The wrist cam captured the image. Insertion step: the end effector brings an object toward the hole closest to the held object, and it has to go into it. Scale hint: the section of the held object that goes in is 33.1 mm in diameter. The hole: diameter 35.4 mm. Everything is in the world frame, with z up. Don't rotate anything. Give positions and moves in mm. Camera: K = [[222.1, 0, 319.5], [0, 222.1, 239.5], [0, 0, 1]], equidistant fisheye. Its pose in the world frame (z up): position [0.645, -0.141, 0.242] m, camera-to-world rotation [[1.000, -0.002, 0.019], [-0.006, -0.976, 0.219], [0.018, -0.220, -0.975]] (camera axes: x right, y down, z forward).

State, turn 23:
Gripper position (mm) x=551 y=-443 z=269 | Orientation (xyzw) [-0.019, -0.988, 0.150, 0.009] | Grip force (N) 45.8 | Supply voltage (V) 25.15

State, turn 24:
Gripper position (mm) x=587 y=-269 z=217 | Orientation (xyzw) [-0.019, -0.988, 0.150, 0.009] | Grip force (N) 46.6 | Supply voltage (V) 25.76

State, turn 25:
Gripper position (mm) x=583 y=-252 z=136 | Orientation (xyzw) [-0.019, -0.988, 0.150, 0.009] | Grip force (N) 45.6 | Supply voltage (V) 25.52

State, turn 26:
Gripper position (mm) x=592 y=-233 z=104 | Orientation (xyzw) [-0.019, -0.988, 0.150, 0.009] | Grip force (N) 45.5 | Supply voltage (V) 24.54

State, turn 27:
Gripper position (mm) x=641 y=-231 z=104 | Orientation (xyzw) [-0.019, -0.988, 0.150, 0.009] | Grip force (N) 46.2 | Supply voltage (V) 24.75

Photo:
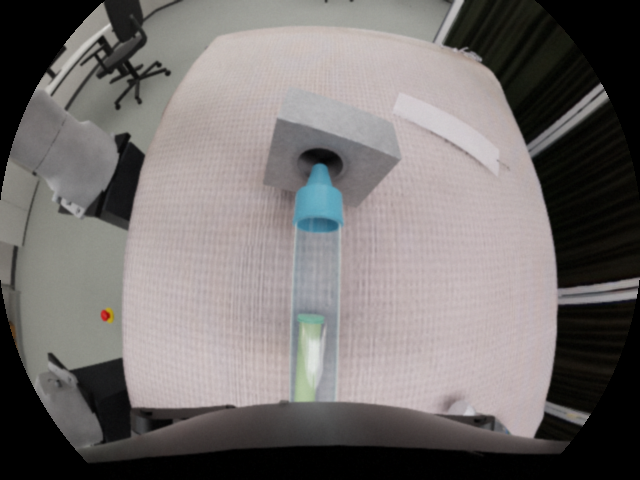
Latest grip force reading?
46.2 N

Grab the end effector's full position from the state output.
x=641 y=-231 z=104

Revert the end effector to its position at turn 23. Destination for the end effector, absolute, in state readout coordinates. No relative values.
x=551 y=-443 z=269
